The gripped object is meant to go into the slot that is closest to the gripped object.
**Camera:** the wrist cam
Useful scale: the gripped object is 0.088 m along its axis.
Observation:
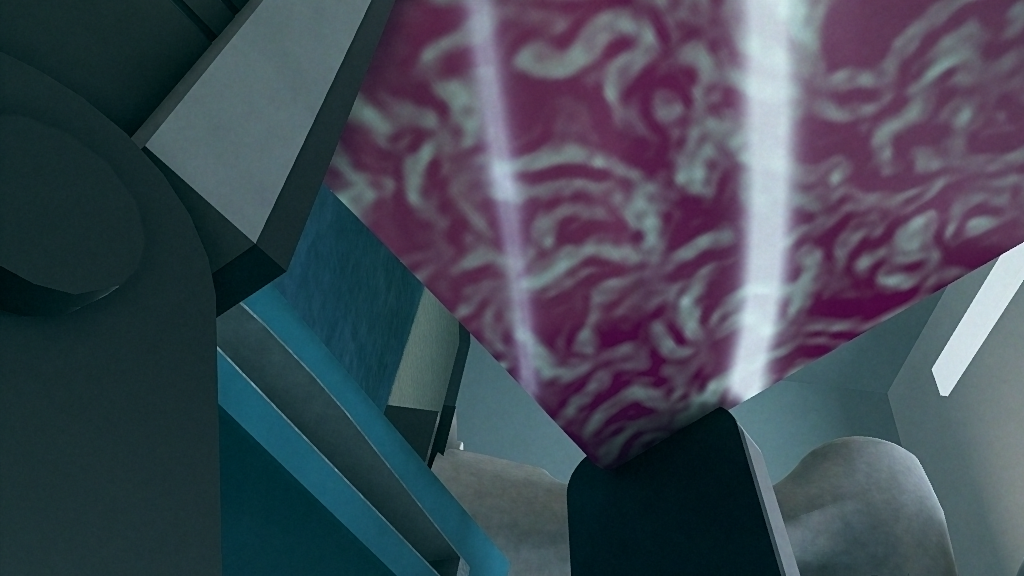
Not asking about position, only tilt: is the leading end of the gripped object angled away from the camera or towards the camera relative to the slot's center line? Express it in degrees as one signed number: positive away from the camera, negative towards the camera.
-7
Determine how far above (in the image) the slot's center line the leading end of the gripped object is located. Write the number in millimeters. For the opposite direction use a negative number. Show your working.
Leading end at [461, 324], slot at [310, 406]
Gap along the axis ≈ 14.4 mm
Pushed straight in, it lands at [344, 353]
Its miss has a component of 44.5 px up in the image
Scale that way ≈ 9.81 px/mm
Offset = 44.5 / 9.81 = 4.5 mm
Answer: 4.5
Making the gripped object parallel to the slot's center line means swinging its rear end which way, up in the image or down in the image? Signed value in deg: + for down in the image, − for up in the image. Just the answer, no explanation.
18
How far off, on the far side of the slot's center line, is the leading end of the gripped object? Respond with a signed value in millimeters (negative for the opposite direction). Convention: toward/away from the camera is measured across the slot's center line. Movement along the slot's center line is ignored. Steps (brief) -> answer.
Leading end at [461, 324], slot at [310, 406]
Gap along the axis ≈ 14.4 mm
Pushed straight in, it lands at [344, 353]
Its miss has a component of 44.7 px away from the camera
Scale that way ≈ 6.16 px/mm
Offset = 44.7 / 6.16 = 7.3 mm
Answer: 7.3
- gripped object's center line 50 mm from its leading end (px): [938, 12]
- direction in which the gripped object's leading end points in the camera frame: [-0.81, 0.53, 0.25]
